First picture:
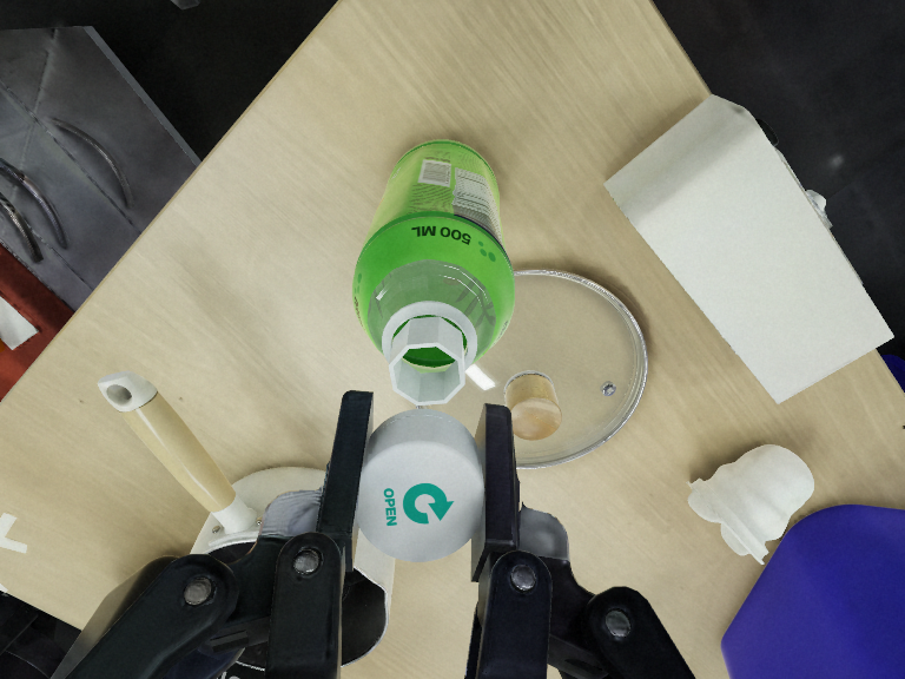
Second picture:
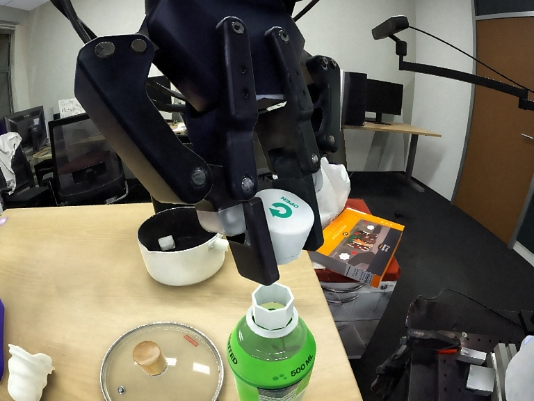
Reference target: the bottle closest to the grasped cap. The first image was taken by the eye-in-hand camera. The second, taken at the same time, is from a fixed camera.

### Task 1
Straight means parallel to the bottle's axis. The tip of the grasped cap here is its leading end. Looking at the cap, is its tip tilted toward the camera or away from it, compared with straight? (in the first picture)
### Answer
away
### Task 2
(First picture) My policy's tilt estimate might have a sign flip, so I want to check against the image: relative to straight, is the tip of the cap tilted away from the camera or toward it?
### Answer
The tip is tilted away from the camera.
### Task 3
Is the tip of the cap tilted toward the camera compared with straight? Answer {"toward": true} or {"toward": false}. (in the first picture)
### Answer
{"toward": false}
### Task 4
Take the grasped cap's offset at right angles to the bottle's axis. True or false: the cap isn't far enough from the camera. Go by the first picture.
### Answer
False
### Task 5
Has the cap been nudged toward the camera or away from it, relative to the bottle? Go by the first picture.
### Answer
Away from it
